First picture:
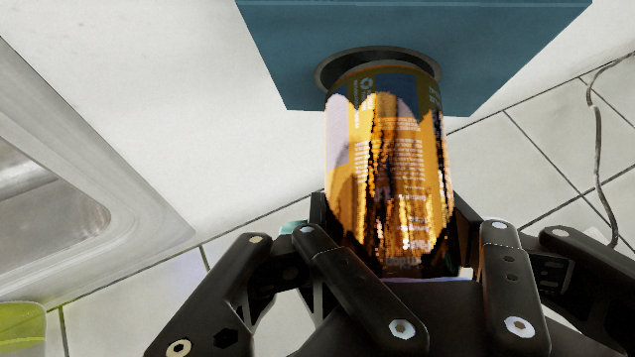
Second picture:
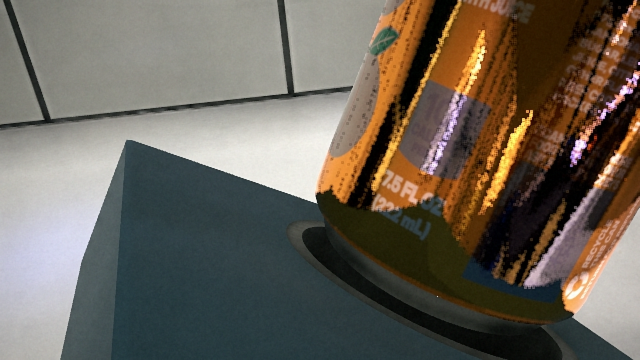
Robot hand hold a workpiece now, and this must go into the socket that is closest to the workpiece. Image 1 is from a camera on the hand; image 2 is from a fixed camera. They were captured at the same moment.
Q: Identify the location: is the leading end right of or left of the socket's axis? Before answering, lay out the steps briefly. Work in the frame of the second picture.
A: Leading end at (430, 265), socket at (428, 286)
Gap along the axis ≈ 4.8 mm
Pushed straight in, it lands at (421, 285)
Its miss has a component of 6.6 px left
Scale that way ≈ 4.8 px/mm
Offset = 6.6 / 4.8 = 1.4 mm
So: Left
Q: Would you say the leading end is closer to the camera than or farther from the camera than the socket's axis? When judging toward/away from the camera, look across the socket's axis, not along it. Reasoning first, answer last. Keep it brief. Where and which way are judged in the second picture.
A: The second picture: leading end at (430, 265), socket at (428, 286)
The first picture: leading end at (379, 88), socket at (375, 80)
Let g be the gap along the axis, d the offset away from the second picture's camera, and s the offset to the right in the second picture
s ≈ -1.4 mm
In the second picture it looks 4.2 mm out along the axis: 0.98 g + 0.22 d = 4.2
In the first picture it looks 2.4 mm across the axis (right is positive): -0.63 d - 0.78 s = 2.4
Solving: g = 4.8 mm, d = -2.1 mm
So: Closer
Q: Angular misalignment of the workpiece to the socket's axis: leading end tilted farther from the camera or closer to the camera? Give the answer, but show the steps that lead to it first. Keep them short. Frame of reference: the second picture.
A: If it were straight, the workpiece would be seen about 79° from end-on
It's seen about 70° from end-on
Its rear end leans 79 - 70 = 9° closer to the camera, so its leading end points farther from the camera
So: Farther
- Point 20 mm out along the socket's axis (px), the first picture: (373, 116)
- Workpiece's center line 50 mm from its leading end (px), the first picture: (385, 180)
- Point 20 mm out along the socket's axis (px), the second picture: (466, 201)
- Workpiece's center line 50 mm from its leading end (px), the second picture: (537, 37)
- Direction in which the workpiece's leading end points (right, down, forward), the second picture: [-0.35, 0.89, 0.29]
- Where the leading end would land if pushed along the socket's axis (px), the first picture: (380, 79)
